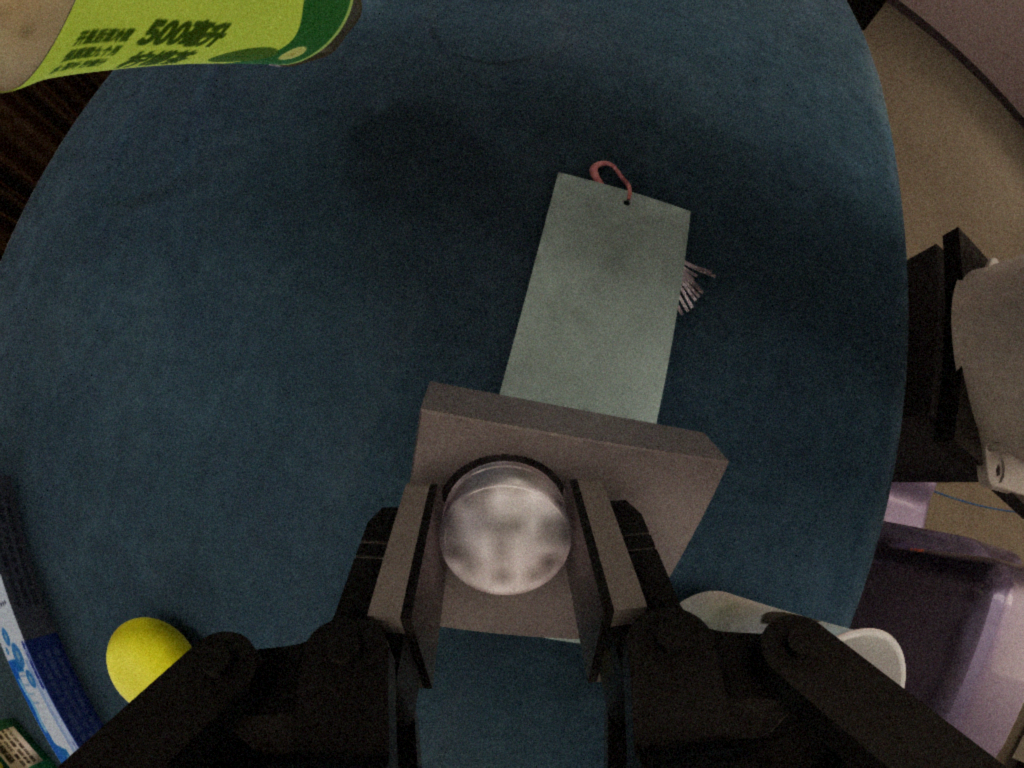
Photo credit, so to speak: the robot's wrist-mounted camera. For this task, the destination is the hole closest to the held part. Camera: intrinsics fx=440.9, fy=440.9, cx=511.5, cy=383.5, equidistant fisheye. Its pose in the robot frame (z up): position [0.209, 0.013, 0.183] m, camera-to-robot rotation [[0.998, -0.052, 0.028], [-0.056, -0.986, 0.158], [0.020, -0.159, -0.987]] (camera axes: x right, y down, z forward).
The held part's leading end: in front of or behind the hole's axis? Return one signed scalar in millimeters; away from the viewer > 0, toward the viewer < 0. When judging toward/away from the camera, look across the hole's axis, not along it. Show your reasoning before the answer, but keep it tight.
Leading end at (505, 518), hole at (503, 509)
Gap along the axis ≈ 4.0 mm
Pushed straight in, it lands at (504, 508)
Its miss has a component of 1.8 px toward the viewer
Scale that way ≈ 3.36 px/mm
Offset = 1.8 / 3.36 = 0.5 mm
Answer: -0.5
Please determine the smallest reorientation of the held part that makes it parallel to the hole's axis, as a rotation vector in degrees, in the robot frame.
[14, 1, 0]
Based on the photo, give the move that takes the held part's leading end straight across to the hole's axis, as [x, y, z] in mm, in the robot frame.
[-0.2, -0.5, -0.3]
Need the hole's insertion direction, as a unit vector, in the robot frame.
[0.00, 0.50, -0.86]
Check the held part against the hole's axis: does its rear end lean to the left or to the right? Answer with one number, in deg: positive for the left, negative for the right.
1
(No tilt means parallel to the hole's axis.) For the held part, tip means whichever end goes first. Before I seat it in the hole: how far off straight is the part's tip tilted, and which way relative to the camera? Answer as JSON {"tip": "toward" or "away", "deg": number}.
{"tip": "away", "deg": 14}
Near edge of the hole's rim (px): (500, 454)
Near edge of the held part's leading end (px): (502, 460)
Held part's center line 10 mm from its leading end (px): (505, 538)
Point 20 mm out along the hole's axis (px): (506, 570)
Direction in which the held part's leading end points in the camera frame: [-0.02, -0.12, 0.99]
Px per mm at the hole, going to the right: 4.3
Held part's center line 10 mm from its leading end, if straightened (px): (506, 548)
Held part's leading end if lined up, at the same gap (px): (504, 520)
